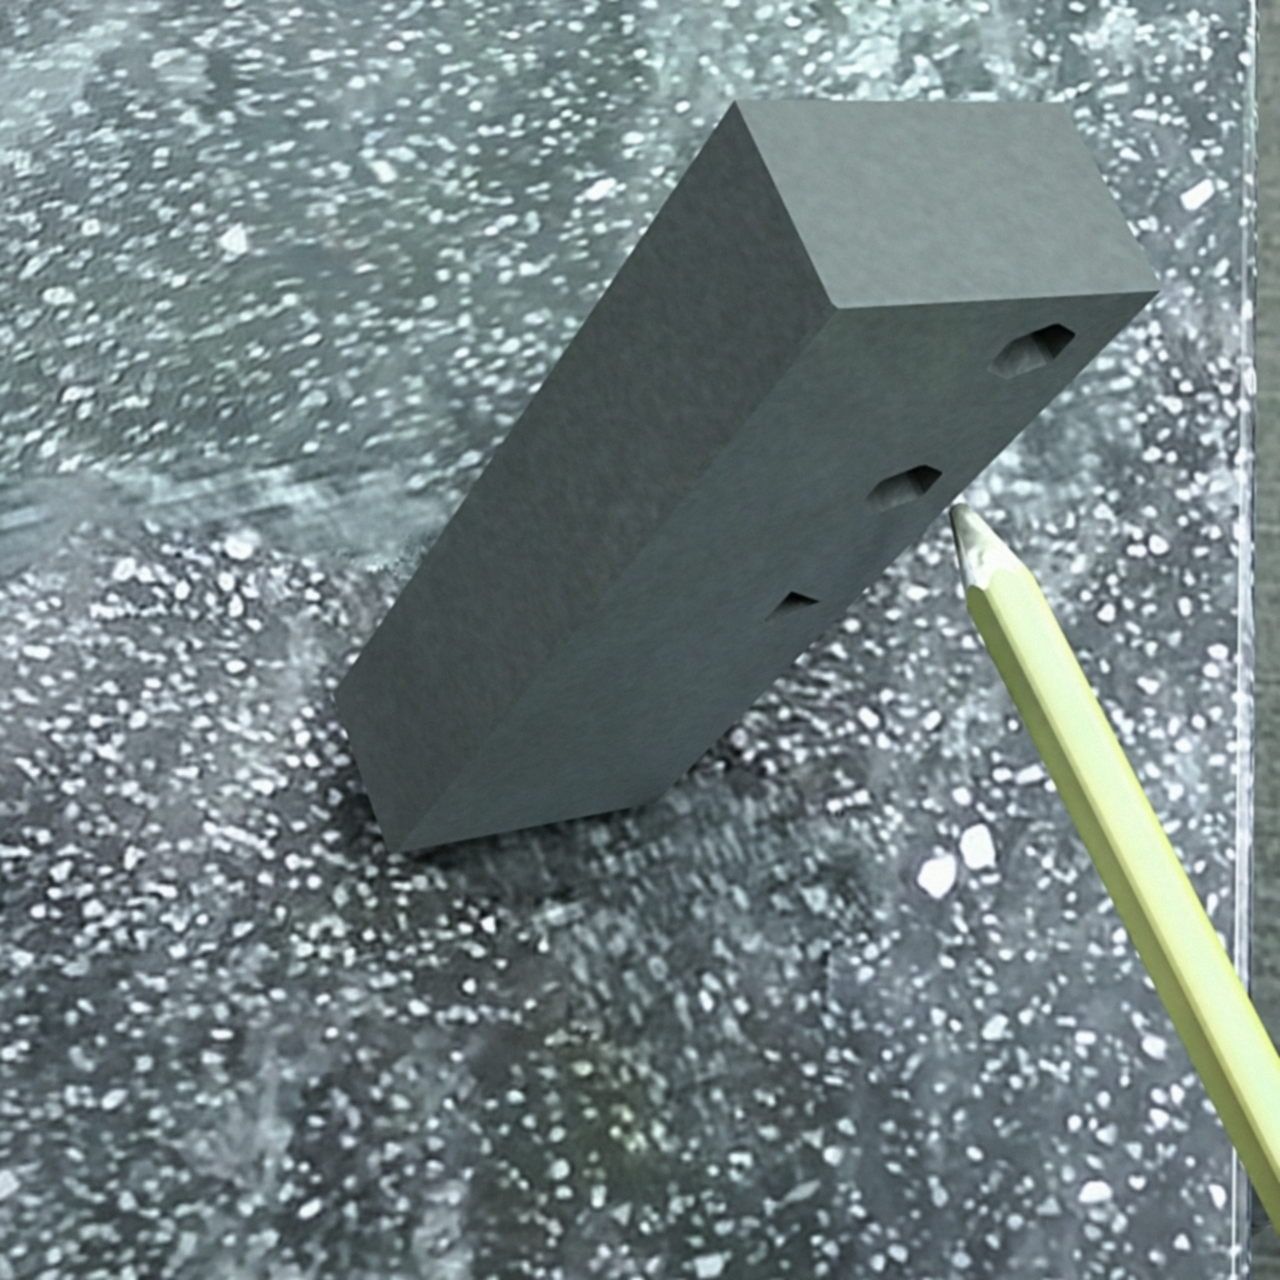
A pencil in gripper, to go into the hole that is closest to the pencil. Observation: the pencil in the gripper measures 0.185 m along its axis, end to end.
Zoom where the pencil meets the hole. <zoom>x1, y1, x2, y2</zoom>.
<zoom>690, 390, 1110, 810</zoom>
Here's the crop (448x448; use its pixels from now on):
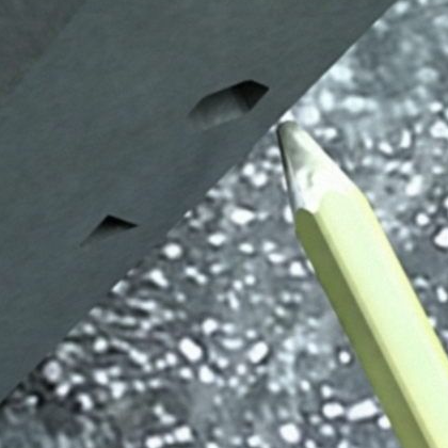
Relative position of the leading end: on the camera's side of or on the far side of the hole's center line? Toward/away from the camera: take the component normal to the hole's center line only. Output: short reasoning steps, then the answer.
Leading end at (284,123), hole at (225,105)
Gap along the axis ≈ 6.6 mm
Pushed straight in, it lands at (259,71)
Its miss has a component of 16.0 px towards the camera
Scale that way ≈ 3.42 px/mm
Offset = 16.0 / 3.42 = 4.7 mm
=> Camera's side
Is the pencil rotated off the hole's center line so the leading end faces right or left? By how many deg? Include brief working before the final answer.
Leading end at (284,123)
30 mm back along its center line: (408,370)
If it were straight, that would be at (403,371)
The difference has a component of 4.5 px right
At about 9.9 px/mm, that's 4.5 / 9.9 = 0.5 mm
Its tail end leans asin(0.5 / 30) = 1° that way, so its leading end points left
=> Left, 1°
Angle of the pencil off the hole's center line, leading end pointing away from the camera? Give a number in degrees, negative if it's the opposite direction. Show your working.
If it were straight, the pencil would be seen about 69° from end-on
It's seen about 70° from end-on
Its tail end leans 70 - 69 = 1° away from the camera, so its leading end points towards the camera
=> -1
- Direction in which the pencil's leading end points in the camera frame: [-0.37, -0.86, 0.35]
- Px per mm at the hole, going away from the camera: 3.4
